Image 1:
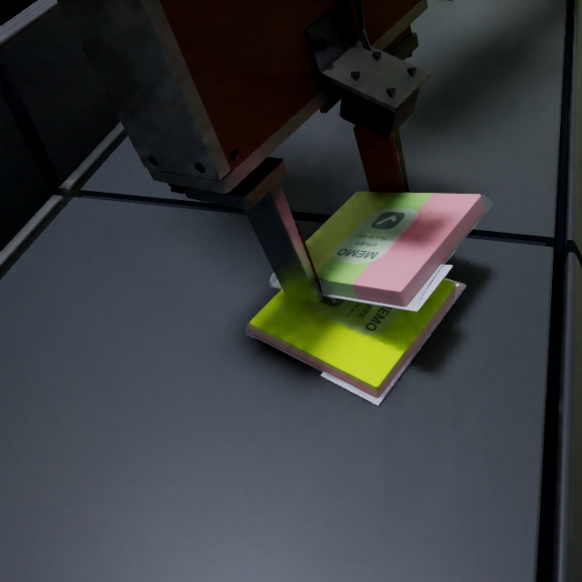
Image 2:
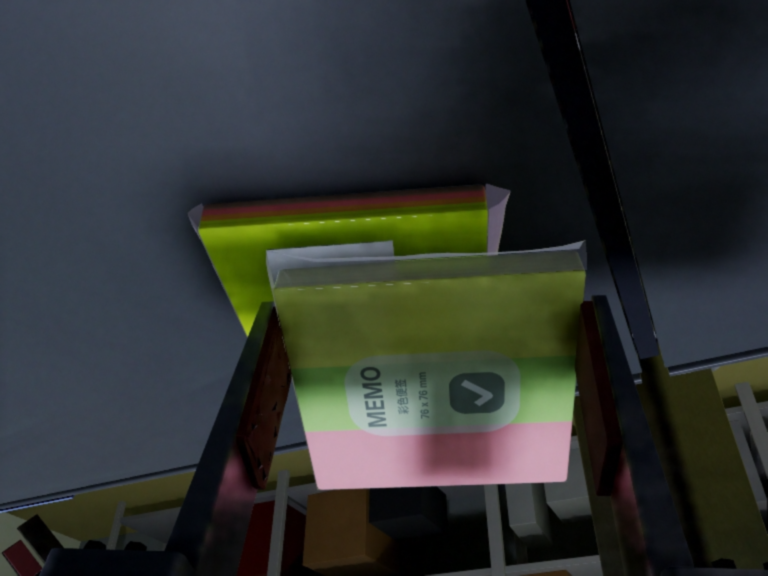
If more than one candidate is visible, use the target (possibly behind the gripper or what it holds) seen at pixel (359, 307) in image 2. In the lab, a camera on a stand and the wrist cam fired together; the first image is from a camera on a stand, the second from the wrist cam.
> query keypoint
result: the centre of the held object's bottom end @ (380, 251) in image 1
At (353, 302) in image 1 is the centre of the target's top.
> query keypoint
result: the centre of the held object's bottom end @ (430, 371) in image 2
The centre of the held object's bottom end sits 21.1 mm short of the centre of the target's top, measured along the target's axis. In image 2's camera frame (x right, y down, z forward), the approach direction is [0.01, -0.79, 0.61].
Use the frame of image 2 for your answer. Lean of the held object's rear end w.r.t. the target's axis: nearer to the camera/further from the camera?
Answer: Nearer
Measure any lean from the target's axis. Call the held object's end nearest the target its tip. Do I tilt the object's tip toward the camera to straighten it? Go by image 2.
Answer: Yes.
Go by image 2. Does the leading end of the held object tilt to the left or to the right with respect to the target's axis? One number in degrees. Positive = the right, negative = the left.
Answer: 1
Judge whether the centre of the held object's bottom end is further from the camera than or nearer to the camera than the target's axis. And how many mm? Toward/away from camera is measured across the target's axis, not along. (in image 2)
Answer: Further, 2.6 mm
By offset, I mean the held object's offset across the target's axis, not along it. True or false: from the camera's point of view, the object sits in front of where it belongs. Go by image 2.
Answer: False
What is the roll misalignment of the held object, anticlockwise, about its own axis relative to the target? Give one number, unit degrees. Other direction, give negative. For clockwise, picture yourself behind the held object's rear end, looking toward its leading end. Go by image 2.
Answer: 0
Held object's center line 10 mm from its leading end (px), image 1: (375, 234)
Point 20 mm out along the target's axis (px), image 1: (350, 274)
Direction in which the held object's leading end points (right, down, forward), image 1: [0.36, 0.78, 0.51]
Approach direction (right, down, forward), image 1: [0.13, 0.70, 0.70]
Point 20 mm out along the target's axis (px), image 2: (357, 363)
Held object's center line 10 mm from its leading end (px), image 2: (431, 395)
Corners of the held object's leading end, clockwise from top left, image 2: (267, 247), (581, 227), (561, 469), (318, 478)
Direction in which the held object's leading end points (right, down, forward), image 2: [0.03, -0.57, 0.82]
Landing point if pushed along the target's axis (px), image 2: (428, 312)
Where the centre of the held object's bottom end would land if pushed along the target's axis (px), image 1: (381, 281)
